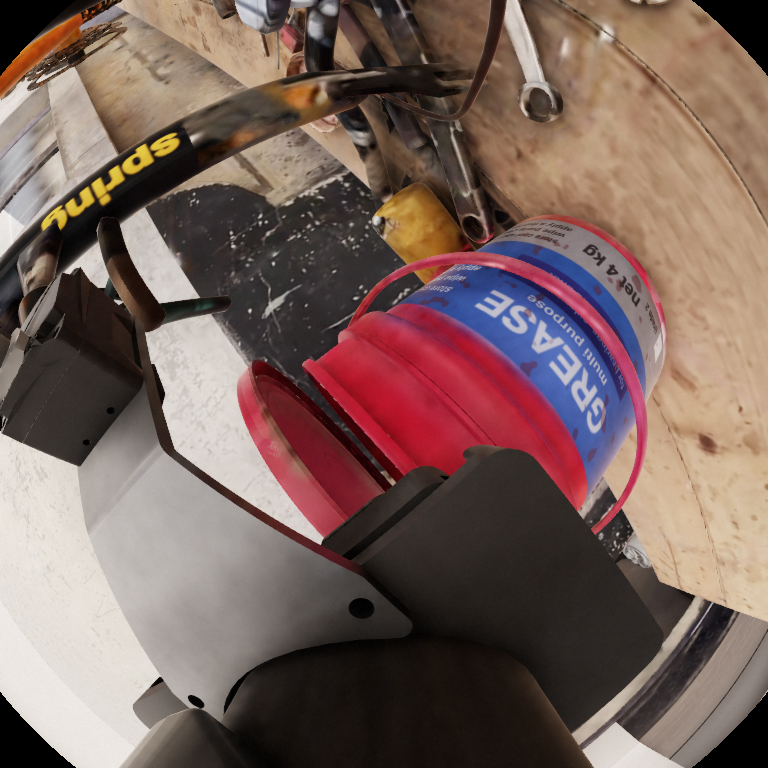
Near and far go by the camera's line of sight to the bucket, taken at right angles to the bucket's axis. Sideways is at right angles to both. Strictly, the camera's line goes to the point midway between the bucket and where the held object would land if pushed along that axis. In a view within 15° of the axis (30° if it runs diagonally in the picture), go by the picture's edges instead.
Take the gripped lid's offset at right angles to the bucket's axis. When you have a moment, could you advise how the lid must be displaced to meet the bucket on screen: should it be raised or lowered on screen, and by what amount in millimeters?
Lowered, 23.3 mm
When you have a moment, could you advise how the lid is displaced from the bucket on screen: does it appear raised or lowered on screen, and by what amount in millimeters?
Raised, 23.3 mm
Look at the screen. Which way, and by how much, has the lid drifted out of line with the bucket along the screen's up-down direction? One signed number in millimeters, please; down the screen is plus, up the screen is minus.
-23.3 mm
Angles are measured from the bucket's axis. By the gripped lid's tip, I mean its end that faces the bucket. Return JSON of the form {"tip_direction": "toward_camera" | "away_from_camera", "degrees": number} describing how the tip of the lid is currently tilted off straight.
{"tip_direction": "toward_camera", "degrees": 5.8}
